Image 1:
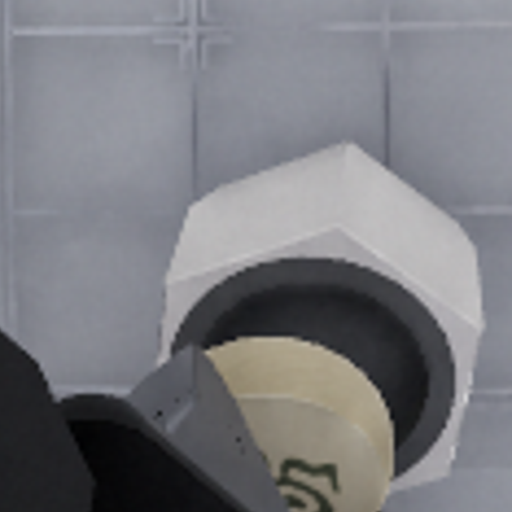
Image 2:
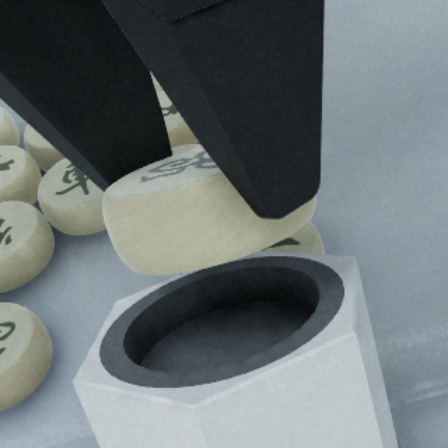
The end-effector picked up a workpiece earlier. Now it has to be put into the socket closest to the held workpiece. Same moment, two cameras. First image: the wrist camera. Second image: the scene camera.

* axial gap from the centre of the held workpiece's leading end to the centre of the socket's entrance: 16 mm
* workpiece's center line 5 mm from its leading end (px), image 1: [271, 446]
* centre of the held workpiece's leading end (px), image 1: [273, 424]
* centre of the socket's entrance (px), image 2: [220, 314]
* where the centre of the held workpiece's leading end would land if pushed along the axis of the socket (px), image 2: [245, 315]
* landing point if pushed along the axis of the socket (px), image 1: [282, 368]
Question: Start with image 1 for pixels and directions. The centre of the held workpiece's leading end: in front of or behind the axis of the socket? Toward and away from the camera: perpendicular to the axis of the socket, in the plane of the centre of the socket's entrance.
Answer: in front
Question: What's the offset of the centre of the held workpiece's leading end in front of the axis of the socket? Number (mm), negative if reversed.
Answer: 2
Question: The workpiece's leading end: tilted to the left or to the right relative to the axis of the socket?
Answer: left
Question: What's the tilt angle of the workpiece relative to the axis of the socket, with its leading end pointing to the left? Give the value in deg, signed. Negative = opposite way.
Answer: 2
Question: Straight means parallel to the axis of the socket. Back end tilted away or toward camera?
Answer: away
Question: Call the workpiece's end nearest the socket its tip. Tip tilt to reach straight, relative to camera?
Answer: 6° away from the camera.
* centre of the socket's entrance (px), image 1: [311, 384]
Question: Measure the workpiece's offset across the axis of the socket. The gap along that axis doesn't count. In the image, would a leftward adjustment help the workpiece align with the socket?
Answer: No
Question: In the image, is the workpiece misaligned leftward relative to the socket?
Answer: Yes
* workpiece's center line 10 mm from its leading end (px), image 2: [204, 181]
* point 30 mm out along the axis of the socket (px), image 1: [297, 494]
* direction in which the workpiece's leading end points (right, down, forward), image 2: [0.27, 0.90, 0.34]
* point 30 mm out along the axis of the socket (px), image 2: [173, 164]
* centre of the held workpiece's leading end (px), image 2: [221, 235]
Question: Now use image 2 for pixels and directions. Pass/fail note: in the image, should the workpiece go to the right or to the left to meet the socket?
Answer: To the left
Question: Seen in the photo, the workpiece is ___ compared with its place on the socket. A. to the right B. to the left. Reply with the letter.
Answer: A
